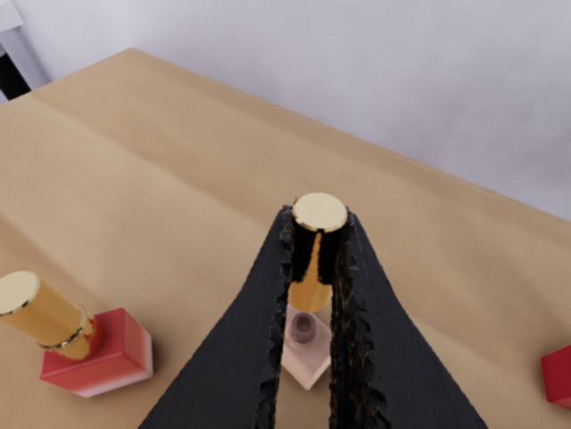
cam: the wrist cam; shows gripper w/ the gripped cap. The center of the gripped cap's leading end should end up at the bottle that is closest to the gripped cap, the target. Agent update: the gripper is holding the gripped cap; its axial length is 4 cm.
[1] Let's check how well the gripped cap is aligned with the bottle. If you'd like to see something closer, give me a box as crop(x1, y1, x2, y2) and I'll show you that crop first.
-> crop(190, 210, 340, 360)
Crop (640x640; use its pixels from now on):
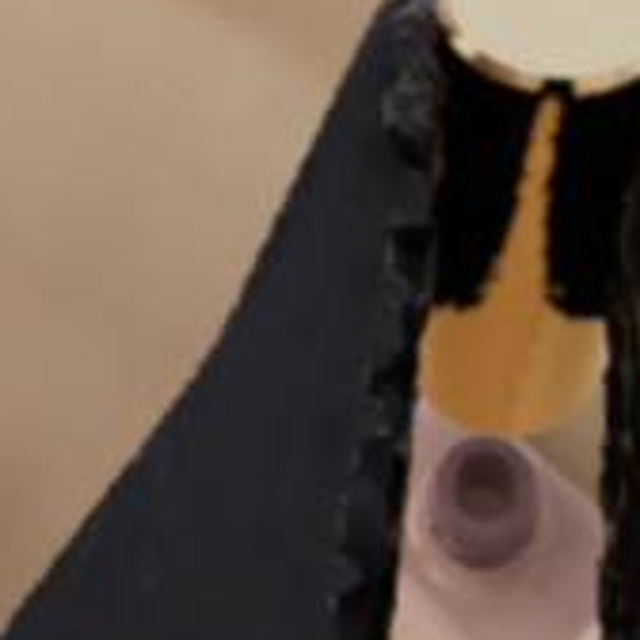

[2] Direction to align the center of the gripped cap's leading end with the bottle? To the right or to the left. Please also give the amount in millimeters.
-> right, 0.2 mm

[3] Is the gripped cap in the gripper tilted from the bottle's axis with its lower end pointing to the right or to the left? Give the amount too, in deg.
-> 0°

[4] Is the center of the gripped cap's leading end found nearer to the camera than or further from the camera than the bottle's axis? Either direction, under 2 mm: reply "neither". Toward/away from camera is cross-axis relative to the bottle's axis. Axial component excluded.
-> neither

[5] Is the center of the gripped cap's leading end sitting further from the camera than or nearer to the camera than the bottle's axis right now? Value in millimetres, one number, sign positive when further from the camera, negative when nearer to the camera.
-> 0.8

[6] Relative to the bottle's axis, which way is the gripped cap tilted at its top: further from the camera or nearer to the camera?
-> further

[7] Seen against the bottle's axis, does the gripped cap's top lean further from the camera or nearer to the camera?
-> further
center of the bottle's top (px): (485, 485)
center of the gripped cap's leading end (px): (503, 344)
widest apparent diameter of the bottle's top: 107 px
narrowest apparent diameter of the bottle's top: 101 px
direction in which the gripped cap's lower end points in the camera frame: [-0.03, 0.70, 0.71]
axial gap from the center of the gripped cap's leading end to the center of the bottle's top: 29.1 mm
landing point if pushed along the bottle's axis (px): (485, 477)
